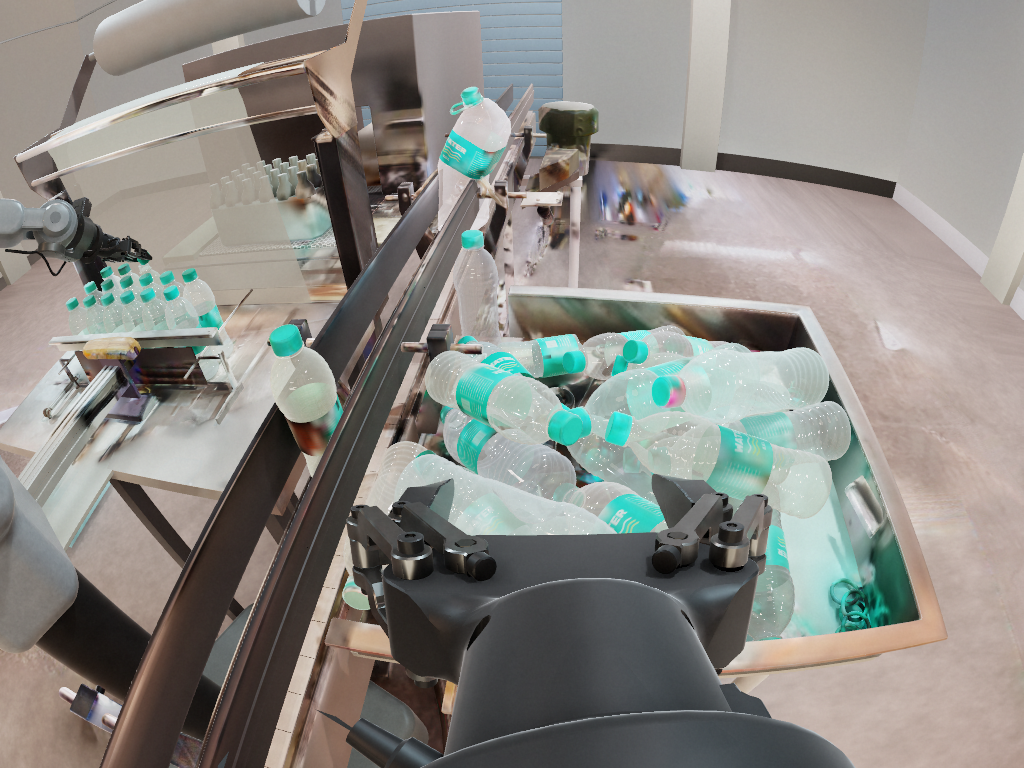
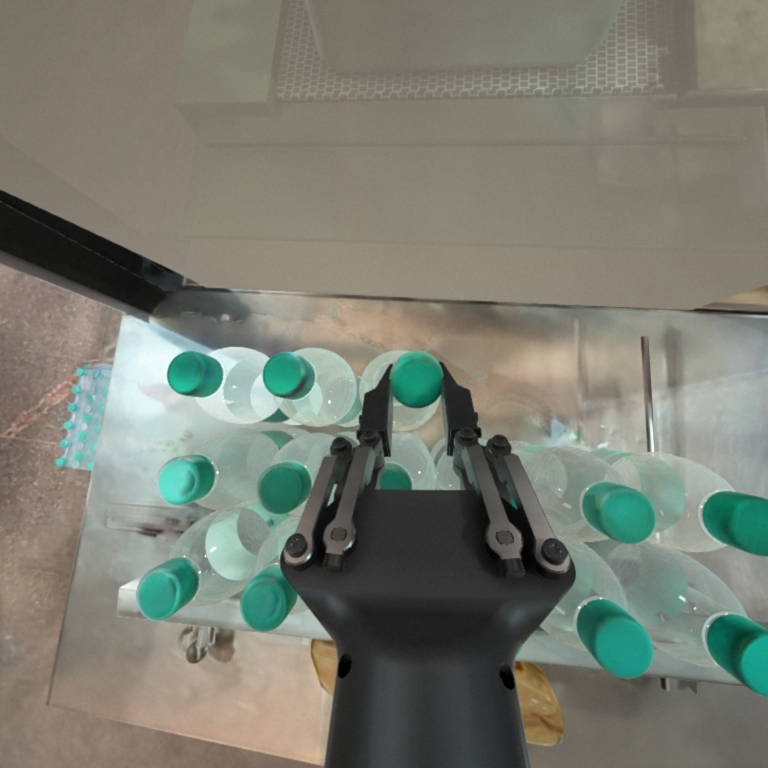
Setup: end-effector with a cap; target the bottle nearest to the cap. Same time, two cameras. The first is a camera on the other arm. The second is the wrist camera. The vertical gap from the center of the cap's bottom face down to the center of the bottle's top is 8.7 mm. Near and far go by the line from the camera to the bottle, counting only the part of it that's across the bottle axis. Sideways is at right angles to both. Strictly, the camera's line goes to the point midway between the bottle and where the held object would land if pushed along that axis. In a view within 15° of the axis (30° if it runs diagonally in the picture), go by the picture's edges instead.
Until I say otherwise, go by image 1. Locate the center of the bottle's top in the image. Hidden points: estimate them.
[143, 264]

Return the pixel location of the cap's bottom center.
[145, 260]

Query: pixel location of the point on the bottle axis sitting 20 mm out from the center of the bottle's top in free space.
[140, 256]

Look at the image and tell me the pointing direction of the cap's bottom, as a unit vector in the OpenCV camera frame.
[0.05, 0.45, 0.89]

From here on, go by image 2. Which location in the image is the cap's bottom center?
[416, 375]

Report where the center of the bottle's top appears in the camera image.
[394, 378]

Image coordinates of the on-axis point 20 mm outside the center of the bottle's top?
[392, 373]

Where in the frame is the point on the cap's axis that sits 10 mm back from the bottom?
[416, 380]

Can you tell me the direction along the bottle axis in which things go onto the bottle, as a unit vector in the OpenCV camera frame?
[0.10, 0.14, 0.99]

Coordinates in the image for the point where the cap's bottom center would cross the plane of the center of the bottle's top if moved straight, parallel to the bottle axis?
[416, 378]

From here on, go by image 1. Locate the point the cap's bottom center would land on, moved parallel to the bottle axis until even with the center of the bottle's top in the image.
[147, 263]

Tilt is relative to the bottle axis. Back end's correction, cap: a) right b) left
a

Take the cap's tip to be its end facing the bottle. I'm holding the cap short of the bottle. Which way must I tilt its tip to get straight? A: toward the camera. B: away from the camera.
A

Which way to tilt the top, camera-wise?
Away from the camera.
